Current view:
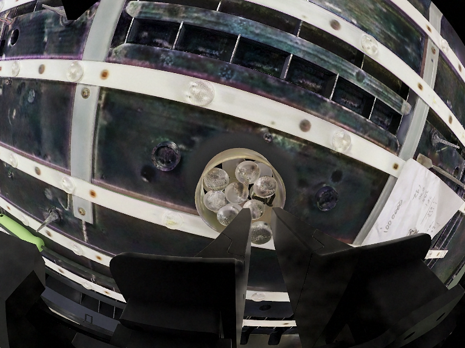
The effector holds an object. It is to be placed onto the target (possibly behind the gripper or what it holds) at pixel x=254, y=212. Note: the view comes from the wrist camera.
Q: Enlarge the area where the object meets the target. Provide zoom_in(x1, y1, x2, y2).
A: zoom_in(210, 170, 310, 270)
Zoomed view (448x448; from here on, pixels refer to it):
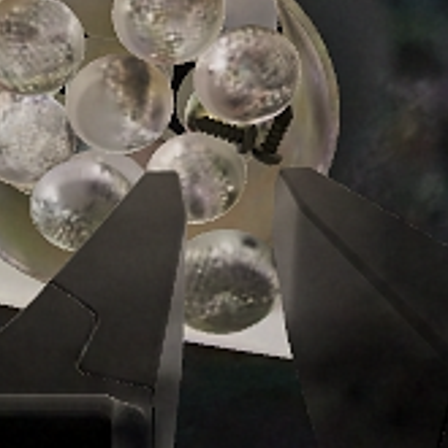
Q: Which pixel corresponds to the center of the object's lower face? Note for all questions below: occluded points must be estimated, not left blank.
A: [222, 279]
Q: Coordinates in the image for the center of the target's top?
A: [198, 190]
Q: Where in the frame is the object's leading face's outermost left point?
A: [162, 291]
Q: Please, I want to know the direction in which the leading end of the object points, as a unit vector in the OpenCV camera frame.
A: [0.03, -0.30, 0.95]
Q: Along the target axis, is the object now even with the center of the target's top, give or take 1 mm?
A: no
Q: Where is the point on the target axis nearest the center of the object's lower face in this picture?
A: [219, 278]
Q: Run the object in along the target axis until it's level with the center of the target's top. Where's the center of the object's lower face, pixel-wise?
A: [201, 191]
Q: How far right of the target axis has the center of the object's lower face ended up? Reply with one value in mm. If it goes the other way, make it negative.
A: 0
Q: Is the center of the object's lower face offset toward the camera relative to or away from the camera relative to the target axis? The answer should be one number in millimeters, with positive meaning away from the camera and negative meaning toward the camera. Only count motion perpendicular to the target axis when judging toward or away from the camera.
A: 0
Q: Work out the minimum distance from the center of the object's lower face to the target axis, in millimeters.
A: 0 mm
